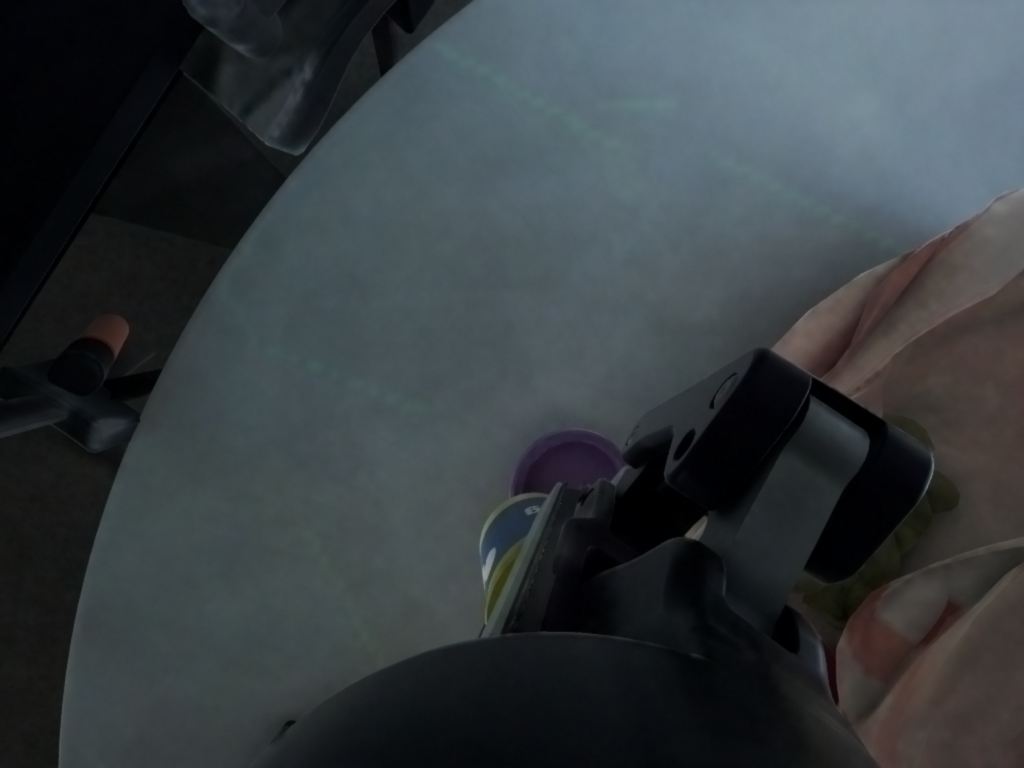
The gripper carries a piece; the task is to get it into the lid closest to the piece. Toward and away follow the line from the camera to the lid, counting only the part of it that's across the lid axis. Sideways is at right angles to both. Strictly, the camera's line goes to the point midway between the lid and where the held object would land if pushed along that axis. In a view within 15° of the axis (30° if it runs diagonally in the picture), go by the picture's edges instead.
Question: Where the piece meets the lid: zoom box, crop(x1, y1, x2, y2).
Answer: crop(330, 330, 710, 710)
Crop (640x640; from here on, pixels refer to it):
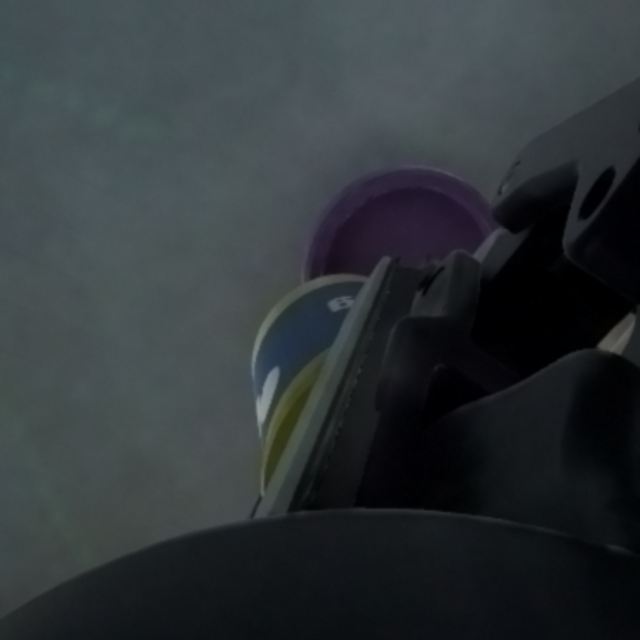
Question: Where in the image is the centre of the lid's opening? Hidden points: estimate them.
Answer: (412, 277)
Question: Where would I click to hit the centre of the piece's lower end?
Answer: (337, 357)
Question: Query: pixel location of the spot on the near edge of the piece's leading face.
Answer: (293, 285)
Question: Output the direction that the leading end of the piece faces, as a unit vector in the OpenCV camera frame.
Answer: [-0.17, -0.13, 0.98]
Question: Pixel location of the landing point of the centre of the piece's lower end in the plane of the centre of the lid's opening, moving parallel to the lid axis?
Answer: (324, 328)
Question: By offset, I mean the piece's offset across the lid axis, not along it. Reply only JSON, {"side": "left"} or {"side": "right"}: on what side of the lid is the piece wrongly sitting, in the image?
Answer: {"side": "left"}
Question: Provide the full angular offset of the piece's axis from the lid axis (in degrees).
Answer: 1.5
